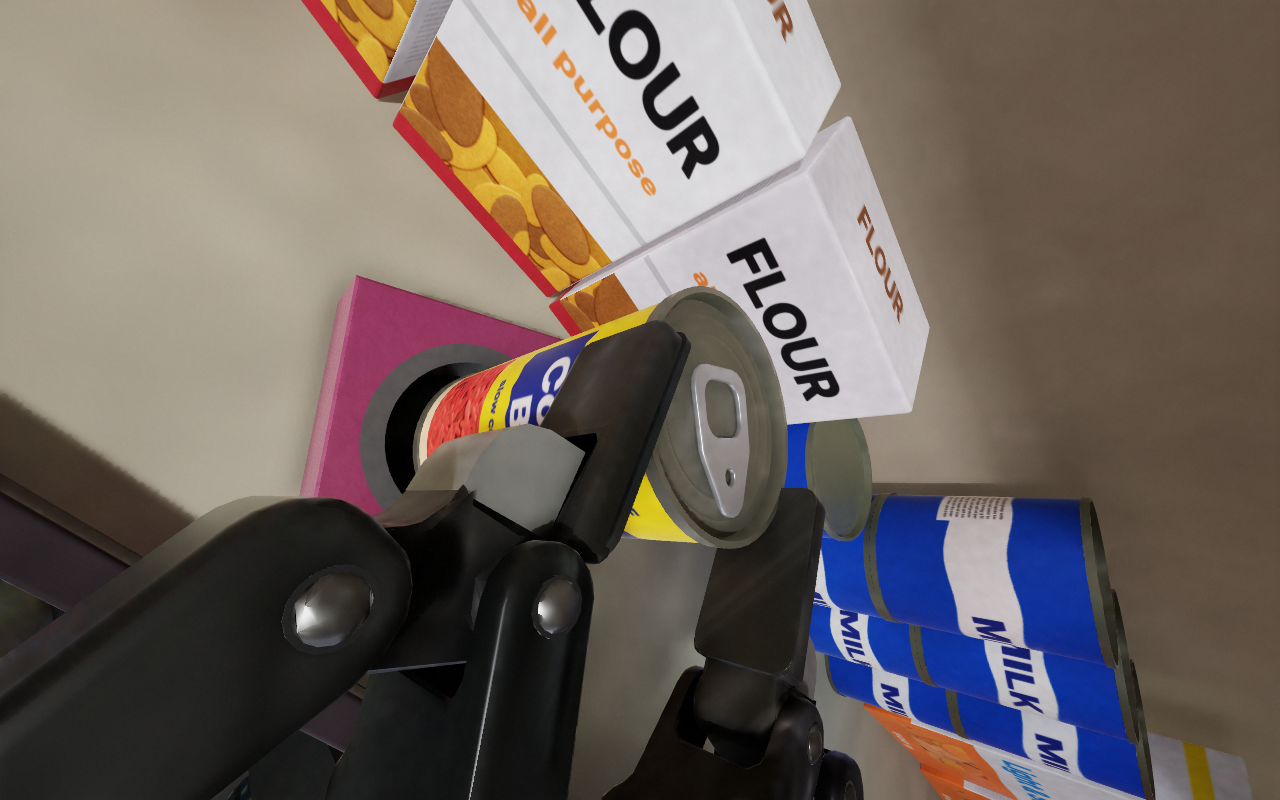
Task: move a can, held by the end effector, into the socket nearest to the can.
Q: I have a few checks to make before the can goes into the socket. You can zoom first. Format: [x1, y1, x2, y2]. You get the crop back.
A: [240, 170, 870, 800]
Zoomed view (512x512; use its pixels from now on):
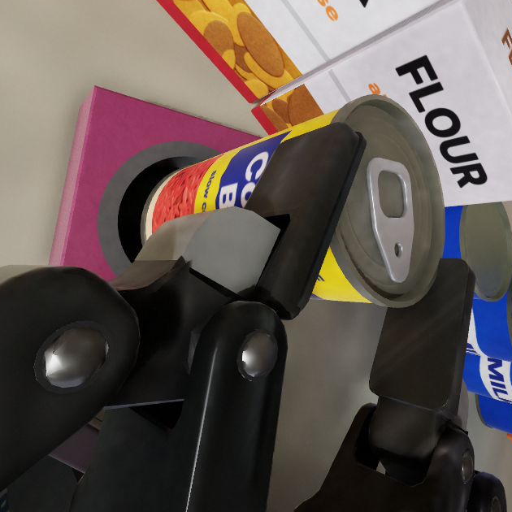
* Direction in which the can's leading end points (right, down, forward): [-0.74, 0.15, 0.66]

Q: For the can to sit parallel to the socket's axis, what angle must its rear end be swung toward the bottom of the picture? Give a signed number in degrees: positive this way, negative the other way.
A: +1

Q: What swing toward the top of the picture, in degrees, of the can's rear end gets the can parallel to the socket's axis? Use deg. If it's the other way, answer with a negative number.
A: -1
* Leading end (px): x=206, y=227
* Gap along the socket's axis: 3.6 mm

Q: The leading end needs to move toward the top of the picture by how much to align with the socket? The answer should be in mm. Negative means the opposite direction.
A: +3.7

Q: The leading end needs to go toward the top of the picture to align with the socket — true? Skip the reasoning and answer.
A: Yes

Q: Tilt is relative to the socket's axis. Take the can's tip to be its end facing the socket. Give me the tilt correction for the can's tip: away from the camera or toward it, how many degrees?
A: Away from the camera, 5°
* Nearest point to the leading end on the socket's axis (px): x=193, y=219
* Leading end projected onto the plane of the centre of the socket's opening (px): x=202, y=227
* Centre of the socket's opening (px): x=190, y=220
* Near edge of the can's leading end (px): x=140, y=236

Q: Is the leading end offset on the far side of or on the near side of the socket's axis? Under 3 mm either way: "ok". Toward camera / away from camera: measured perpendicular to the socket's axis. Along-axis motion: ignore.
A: Far side

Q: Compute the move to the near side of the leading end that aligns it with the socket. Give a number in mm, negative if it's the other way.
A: +5.1
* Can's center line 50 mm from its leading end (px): x=286, y=214
